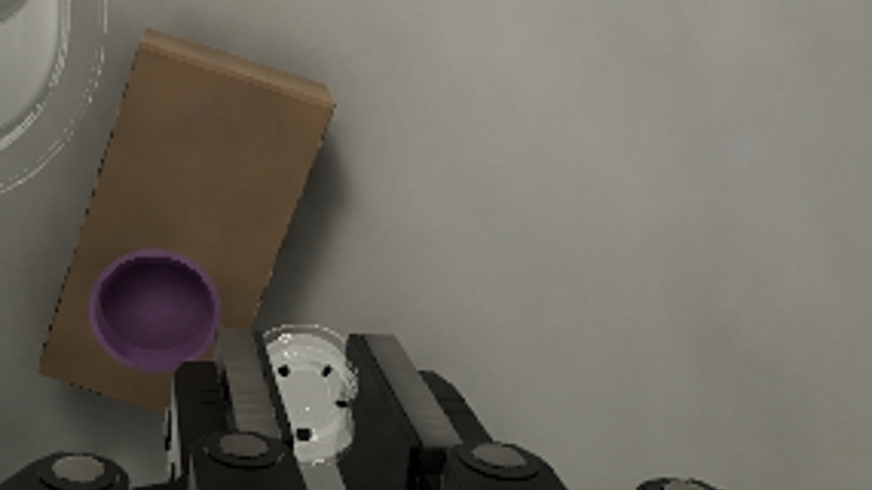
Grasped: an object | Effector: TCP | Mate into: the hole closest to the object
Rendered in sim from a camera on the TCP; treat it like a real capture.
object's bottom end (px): (299,381)
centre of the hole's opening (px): (154,312)
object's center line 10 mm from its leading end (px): (305,405)
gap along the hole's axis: 24 mm
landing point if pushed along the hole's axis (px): (289,320)
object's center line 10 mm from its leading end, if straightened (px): (304,412)
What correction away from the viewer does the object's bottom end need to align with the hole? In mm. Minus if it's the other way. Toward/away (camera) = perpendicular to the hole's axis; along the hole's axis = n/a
-2
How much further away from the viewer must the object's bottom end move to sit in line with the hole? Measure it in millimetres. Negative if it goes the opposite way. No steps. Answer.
-2
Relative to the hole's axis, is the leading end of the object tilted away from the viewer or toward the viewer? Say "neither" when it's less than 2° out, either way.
away
